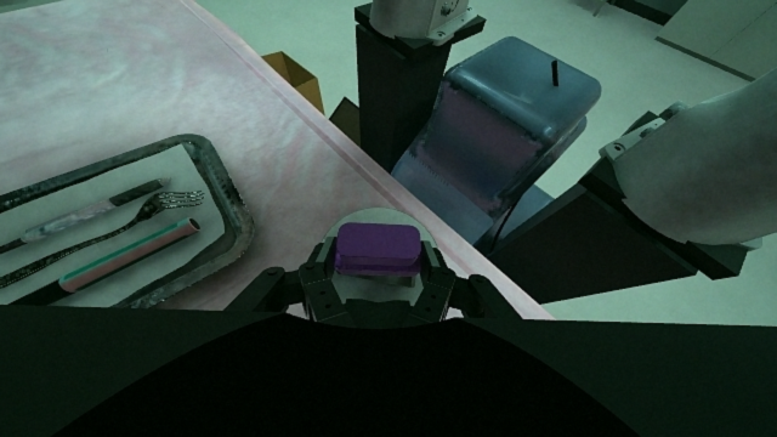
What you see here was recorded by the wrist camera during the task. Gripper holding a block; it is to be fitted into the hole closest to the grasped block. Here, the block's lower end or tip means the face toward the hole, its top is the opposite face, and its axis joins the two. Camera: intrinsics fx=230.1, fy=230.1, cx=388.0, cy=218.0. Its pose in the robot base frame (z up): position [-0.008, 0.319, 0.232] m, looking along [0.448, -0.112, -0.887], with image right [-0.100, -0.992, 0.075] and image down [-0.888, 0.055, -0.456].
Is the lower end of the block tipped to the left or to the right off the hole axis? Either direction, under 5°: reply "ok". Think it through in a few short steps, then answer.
Lower end at (377, 256)
30 mm back along its center line: (379, 244)
If it were straight, that would be at (379, 242)
The difference has a component of 0.1 px to the left
At about 1.43 px/mm, that's 0.1 / 1.43 = 0.1 mm
Its top leans asin(0.1 / 30) = 0° that way
Answer: ok

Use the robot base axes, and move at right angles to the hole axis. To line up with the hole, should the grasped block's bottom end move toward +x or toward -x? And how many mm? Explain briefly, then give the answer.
Move to the right ≈ 2.0 mm, along [-0.20, -0.98, 0.00]
Move away from the viewer ≈ -1.7 mm, along [0.98, -0.20, 0.00]
x: 2.0 × -0.2 + -1.7 × 0.98 = -2.1 mm
Answer: -x, 2.1 mm

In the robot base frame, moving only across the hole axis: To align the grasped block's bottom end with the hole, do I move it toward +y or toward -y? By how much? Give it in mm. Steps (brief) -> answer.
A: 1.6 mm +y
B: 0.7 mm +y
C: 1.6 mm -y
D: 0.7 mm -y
Move to the right ≈ 2.0 mm, along [-0.20, -0.98, 0.00]
Move away from the viewer ≈ -1.7 mm, along [0.98, -0.20, 0.00]
y: 2.0 × -0.98 + -1.7 × -0.2 = -1.6 mm
Answer: C

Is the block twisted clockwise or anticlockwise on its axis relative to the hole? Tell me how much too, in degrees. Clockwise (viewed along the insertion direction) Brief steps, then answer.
Across its lower end, its midline runs from (339, 254) to (416, 257)
Matched to the hole, that would run from (340, 249) to (415, 263)
So it's rolled about 8° anticlockwise
Answer: anticlockwise, 8°

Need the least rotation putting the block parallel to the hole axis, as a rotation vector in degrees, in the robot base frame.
[1, 2, 0]

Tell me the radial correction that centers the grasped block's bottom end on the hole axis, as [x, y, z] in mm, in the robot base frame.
[-2.1, -1.6, 0.0]

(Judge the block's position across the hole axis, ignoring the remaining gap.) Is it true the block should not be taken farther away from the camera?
Yes

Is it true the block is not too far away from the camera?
No

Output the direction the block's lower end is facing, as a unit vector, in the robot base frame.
[0.03, -0.01, -1.00]

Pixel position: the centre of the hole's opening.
(379, 262)

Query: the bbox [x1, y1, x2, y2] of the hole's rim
[337, 237, 418, 288]

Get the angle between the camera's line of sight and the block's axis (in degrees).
16°

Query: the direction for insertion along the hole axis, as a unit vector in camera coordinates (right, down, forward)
[-0.07, 0.46, 0.89]

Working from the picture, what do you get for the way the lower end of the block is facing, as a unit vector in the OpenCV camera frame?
[-0.07, 0.43, 0.90]

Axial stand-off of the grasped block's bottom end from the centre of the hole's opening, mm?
Unclear from this far: probably 5 to 26 mm. A closer look would help.

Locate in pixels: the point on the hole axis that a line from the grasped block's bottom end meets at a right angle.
(380, 258)

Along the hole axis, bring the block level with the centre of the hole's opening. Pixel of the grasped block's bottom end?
(377, 259)
